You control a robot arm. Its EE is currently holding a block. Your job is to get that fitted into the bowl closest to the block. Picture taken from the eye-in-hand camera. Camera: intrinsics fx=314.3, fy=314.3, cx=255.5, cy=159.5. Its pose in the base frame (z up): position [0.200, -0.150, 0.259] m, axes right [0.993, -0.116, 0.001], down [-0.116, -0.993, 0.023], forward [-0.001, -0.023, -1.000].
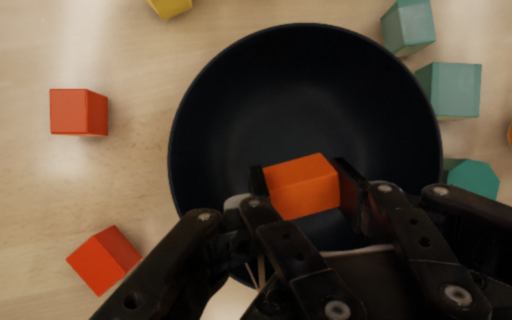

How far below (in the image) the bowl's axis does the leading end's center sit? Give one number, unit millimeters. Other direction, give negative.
+7.3
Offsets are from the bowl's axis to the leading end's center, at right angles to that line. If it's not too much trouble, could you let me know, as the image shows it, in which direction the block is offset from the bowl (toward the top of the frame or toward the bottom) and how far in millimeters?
Toward the bottom of the frame, 7.3 mm
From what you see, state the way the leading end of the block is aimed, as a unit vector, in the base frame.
[-0.06, 0.32, -0.95]
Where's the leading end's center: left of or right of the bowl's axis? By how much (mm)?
11.2 mm left
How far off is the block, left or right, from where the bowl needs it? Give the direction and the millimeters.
11.2 mm left
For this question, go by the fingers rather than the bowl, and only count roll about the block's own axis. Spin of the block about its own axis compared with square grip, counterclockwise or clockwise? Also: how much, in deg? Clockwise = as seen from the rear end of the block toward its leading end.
11 degrees counterclockwise
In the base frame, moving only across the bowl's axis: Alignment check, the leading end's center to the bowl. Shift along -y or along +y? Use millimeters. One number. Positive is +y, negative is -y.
+5.9
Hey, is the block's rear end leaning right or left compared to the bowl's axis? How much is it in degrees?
6 degrees right
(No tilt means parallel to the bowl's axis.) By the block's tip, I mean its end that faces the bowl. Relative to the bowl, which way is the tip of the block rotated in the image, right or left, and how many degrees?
Left, 6 degrees
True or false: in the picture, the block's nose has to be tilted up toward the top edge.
False
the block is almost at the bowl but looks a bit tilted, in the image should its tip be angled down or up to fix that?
its tip should be angled down.
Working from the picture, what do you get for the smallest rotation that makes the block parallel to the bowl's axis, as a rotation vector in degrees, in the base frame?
[-18, -4, 0]
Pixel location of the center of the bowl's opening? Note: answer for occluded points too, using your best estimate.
(305, 162)
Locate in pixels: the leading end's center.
(290, 176)
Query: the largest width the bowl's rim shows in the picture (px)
270
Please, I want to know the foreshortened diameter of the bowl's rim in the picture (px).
267
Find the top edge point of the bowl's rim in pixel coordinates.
(305, 25)
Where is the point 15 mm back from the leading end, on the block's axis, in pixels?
(296, 187)
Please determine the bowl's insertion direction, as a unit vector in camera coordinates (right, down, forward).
[0.00, -0.02, 1.00]
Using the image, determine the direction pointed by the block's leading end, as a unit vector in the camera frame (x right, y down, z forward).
[-0.10, -0.33, 0.94]
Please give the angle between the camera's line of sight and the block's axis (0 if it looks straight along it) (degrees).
25
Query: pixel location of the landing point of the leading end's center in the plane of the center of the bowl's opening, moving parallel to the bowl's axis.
(287, 174)
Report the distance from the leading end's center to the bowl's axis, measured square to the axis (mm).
13.3
